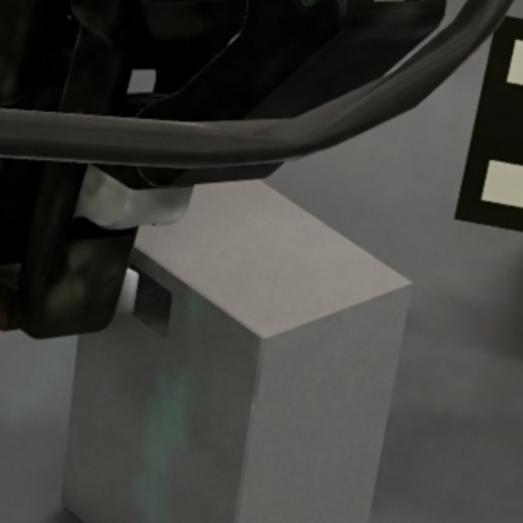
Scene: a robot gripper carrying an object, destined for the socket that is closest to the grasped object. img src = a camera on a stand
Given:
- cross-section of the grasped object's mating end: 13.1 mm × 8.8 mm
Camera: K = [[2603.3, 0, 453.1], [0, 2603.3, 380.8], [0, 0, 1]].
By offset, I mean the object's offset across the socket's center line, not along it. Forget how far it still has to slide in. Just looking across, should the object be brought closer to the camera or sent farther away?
closer

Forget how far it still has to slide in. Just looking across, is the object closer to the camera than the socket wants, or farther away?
farther away

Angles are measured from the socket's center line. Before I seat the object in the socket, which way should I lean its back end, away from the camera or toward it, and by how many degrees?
Away from the camera, by 7 degrees.

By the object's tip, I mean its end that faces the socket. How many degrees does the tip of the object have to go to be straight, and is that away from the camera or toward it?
7°, toward the camera

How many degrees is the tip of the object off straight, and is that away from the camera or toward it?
7°, away from the camera

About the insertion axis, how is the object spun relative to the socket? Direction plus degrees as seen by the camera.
CCW 10°

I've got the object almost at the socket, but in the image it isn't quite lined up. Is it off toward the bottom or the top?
top

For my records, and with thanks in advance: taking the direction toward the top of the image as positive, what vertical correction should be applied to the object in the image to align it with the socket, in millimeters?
-4.7 mm

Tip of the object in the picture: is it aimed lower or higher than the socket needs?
lower

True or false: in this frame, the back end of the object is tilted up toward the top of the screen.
True
